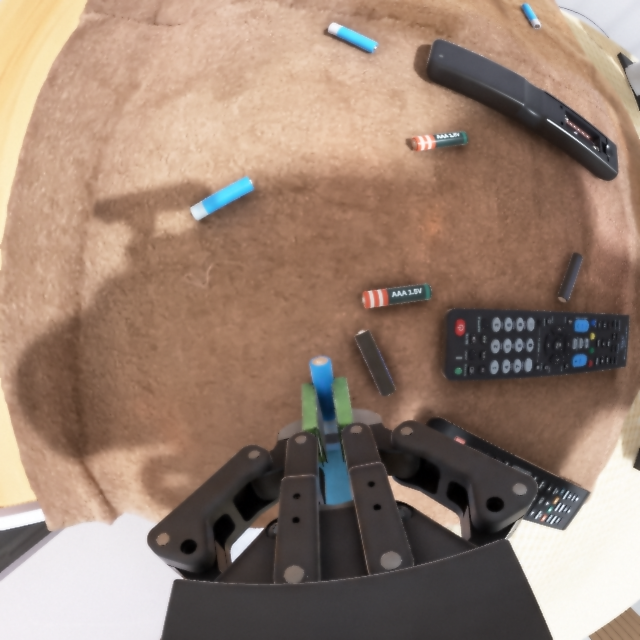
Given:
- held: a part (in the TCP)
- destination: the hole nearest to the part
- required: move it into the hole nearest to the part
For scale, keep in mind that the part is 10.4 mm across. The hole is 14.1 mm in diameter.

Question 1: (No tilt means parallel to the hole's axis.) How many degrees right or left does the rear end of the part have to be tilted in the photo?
2° right.
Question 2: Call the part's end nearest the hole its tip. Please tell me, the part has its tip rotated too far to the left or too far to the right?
Too far to the right.
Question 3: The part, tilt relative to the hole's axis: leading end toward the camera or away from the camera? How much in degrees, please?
Away, 21°
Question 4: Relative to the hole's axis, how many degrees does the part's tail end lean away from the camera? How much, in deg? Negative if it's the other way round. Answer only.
-21
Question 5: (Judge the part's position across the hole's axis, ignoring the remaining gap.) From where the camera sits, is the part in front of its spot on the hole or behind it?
behind
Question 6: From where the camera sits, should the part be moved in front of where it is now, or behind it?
in front
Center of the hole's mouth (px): (332, 438)
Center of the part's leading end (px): (330, 426)
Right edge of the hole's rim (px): (345, 436)
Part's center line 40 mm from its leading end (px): (320, 366)
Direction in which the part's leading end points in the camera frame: [0.14, 0.91, 0.39]
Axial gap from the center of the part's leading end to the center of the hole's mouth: 6.0 mm
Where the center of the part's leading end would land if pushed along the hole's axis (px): (331, 436)
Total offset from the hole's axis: 2.4 mm
